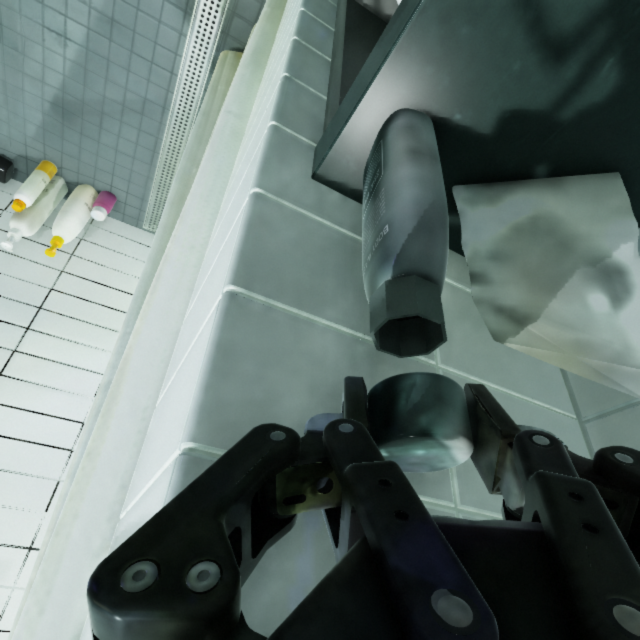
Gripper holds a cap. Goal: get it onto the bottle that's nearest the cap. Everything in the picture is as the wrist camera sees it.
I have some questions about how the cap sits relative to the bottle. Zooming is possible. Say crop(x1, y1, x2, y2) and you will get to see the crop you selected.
crop(270, 210, 510, 450)
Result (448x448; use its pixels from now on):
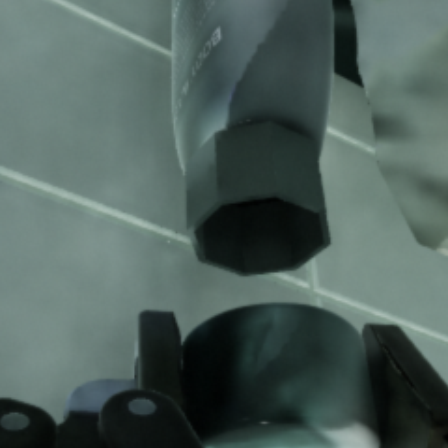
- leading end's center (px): [269, 344]
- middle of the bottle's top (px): [259, 237]
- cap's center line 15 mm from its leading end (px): [276, 416]
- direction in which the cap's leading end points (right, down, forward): [0.05, -0.79, 0.61]
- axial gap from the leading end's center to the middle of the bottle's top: 25 mm
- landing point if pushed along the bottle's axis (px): [260, 244]
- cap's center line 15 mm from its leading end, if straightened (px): [275, 416]
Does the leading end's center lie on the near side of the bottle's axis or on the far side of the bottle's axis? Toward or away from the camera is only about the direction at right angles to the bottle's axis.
far side
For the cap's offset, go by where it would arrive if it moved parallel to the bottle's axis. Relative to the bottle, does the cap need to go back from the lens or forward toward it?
Forward toward the lens, 3 mm.
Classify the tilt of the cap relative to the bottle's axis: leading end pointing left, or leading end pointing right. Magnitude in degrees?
0°
